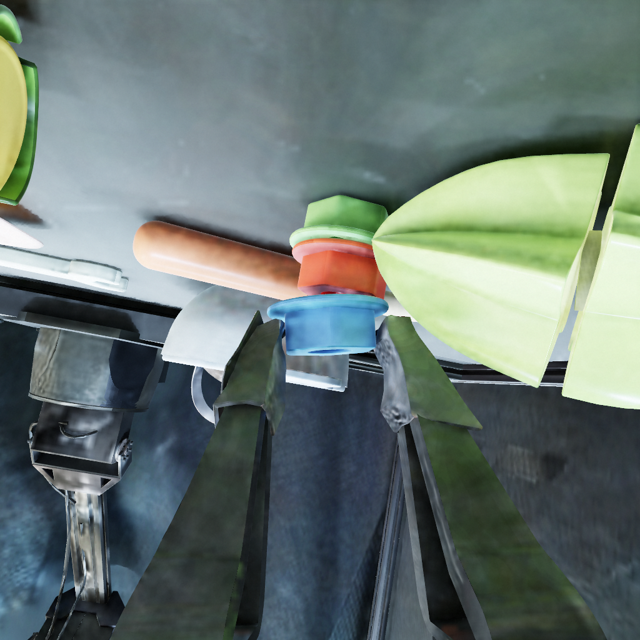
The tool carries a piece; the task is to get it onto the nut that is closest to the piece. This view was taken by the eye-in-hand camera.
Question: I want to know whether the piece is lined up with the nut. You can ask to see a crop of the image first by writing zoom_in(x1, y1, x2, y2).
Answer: zoom_in(220, 190, 430, 400)
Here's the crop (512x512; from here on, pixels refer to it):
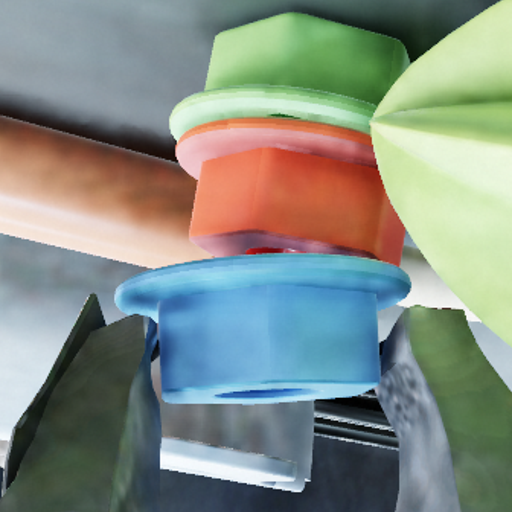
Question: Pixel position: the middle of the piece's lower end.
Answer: (262, 283)
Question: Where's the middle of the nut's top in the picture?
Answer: (294, 261)
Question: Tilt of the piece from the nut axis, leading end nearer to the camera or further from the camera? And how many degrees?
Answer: Further, 1 degree
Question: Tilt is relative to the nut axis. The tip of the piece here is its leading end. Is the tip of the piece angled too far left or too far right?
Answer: Too far left
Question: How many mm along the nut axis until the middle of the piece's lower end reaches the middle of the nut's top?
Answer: 5 mm
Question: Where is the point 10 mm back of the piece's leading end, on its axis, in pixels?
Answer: (265, 368)
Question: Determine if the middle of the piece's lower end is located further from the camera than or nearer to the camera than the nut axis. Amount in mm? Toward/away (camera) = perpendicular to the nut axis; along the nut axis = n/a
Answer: Nearer, 9 mm
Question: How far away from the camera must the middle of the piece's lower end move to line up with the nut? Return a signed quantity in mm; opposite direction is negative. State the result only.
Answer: 9
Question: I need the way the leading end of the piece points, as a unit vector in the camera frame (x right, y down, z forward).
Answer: [-0.04, -0.99, 0.16]
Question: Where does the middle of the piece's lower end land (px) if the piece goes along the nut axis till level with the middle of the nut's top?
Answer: (269, 240)
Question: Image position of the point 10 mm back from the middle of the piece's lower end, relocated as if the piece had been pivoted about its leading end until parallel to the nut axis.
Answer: (247, 367)
